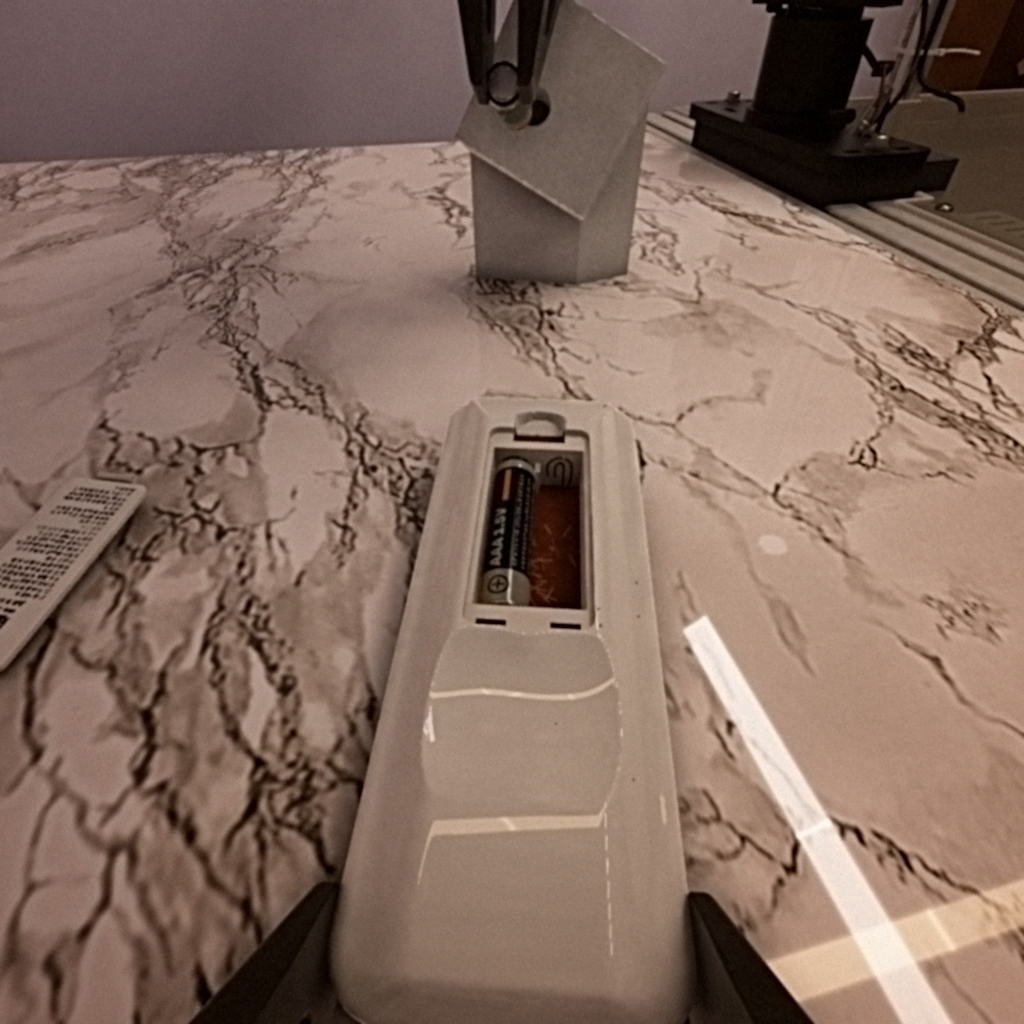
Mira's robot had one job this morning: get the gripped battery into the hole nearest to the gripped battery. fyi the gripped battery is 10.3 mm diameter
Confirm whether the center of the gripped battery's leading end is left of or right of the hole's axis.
Left

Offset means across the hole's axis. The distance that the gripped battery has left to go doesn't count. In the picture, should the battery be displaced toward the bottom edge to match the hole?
No

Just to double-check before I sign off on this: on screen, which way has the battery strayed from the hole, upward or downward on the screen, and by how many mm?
Downward, 4.7 mm

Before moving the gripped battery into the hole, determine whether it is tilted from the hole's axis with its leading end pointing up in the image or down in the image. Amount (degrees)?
0°

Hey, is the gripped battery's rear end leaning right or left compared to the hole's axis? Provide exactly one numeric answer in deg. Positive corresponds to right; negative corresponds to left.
-1

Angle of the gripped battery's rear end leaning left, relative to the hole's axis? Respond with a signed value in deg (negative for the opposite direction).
1

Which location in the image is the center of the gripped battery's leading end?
(516, 112)

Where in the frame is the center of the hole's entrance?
(533, 105)

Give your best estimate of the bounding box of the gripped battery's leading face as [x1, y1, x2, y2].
[501, 94, 532, 131]

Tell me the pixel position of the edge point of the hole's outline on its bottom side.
(533, 126)

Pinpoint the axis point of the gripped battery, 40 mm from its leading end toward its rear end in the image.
(504, 85)

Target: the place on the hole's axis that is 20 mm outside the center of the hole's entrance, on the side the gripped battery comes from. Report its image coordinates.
(531, 94)

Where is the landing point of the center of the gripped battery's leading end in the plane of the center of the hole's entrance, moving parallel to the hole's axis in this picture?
(520, 121)
